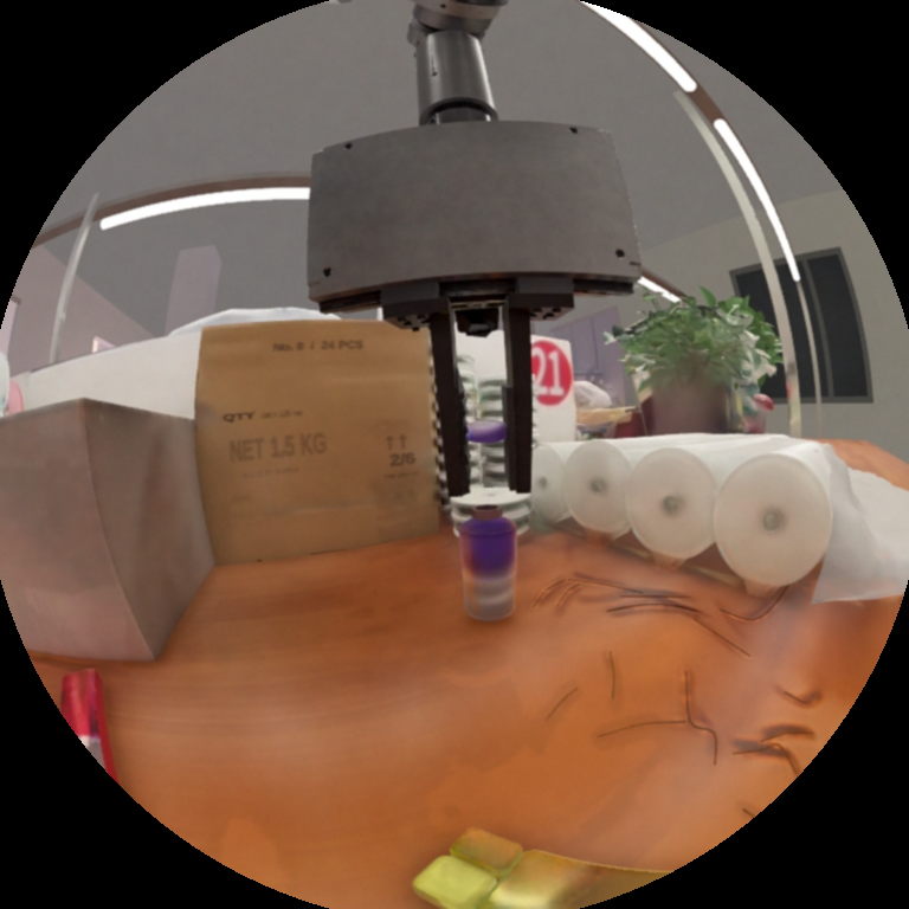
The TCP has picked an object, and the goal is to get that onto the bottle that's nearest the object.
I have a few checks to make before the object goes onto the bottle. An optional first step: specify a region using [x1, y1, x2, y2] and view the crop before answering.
[440, 390, 570, 520]
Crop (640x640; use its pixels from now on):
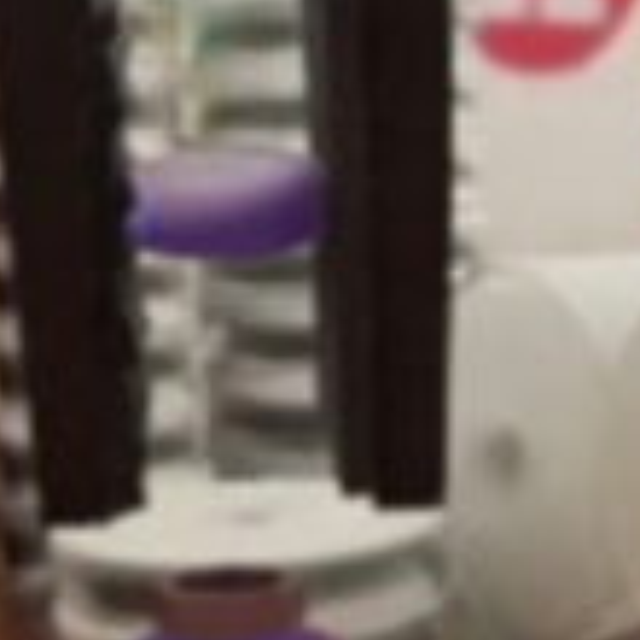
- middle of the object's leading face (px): (228, 240)
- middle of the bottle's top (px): (229, 580)
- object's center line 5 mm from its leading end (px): (225, 185)
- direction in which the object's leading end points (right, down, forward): [0.08, 0.95, 0.30]
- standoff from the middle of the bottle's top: 30 mm
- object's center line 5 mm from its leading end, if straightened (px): (225, 184)
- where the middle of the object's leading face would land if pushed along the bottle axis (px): (245, 562)

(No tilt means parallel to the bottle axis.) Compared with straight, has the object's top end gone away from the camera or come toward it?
Toward

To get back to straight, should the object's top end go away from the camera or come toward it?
Away

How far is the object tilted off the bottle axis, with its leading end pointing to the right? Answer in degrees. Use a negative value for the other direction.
-0.3

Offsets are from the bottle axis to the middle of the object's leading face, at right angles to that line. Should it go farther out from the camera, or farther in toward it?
Farther in toward the camera, 6 mm.

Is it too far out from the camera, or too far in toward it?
Too far out from the camera, 6 mm.
